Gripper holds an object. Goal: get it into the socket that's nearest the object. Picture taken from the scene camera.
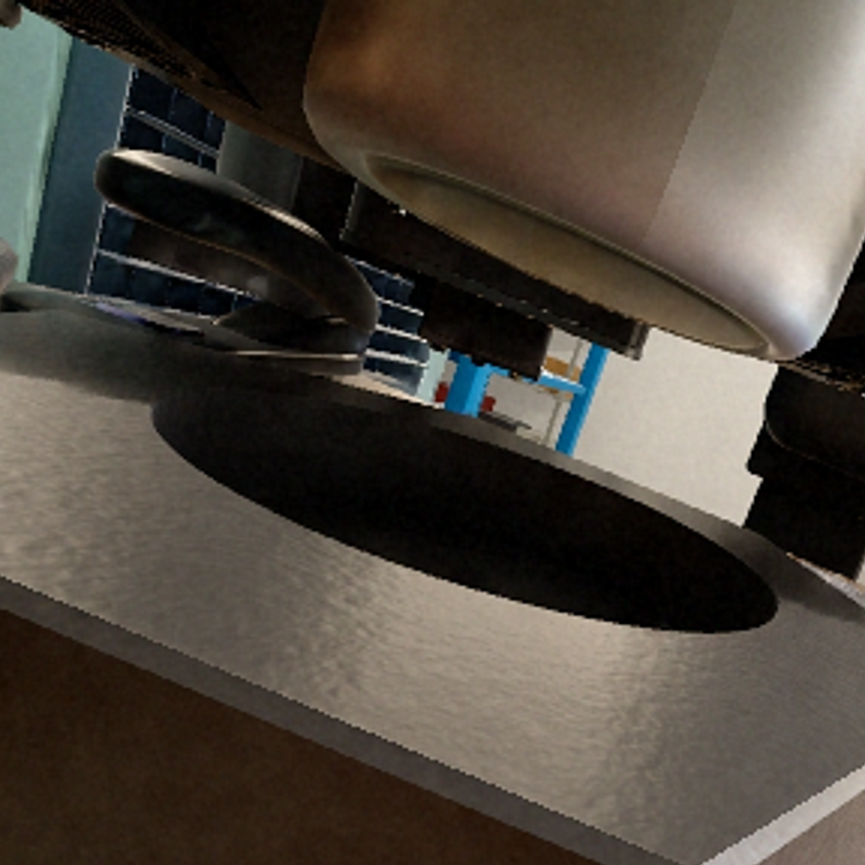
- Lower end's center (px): (576, 273)
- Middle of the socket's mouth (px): (513, 497)
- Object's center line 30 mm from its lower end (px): (663, 24)
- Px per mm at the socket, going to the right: 9.4
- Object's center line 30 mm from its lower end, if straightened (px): (663, 21)
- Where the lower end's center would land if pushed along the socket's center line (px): (509, 470)
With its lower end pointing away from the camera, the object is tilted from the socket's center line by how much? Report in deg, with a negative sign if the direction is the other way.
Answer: -1
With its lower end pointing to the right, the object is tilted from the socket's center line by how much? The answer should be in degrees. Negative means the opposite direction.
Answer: 0
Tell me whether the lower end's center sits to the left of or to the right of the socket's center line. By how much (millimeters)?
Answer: Left, 1.5 mm
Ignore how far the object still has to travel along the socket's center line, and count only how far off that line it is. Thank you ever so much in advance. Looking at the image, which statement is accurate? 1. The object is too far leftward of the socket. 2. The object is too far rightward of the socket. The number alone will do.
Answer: 1
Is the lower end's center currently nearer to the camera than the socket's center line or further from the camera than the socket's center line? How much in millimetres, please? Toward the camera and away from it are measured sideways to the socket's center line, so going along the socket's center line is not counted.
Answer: Further, 14.7 mm
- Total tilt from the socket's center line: 1°
